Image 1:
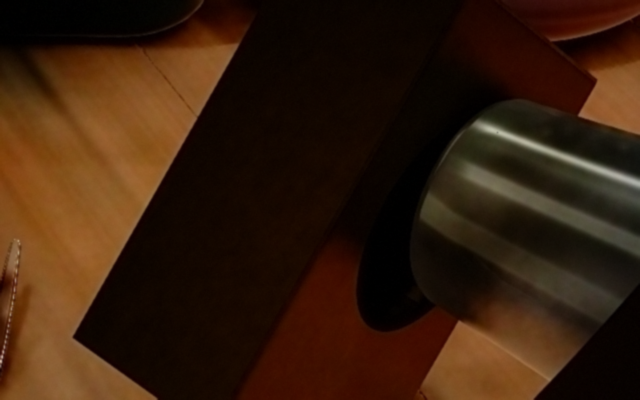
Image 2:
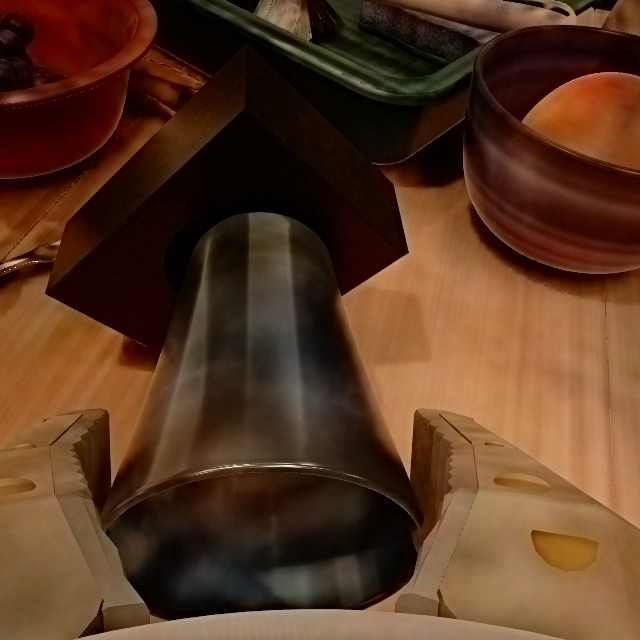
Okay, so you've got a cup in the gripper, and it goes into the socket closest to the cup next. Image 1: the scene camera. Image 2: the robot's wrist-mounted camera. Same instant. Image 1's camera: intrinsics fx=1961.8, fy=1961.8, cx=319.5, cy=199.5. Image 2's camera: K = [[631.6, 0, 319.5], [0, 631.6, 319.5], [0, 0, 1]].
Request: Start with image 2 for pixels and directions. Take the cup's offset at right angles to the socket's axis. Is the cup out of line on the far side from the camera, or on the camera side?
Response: On the camera side, 5 mm.

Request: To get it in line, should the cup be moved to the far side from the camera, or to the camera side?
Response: To the far side from the camera, 5 mm.

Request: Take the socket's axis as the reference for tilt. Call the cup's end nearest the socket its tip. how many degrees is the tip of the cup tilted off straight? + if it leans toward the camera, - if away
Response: -6°

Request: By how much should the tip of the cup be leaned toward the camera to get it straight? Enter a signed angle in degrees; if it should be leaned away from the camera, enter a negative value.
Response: 6°

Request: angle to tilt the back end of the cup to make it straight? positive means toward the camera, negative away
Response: -6°

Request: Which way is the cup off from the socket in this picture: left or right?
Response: right

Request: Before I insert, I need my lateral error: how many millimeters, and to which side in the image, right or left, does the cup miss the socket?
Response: 7 mm, right
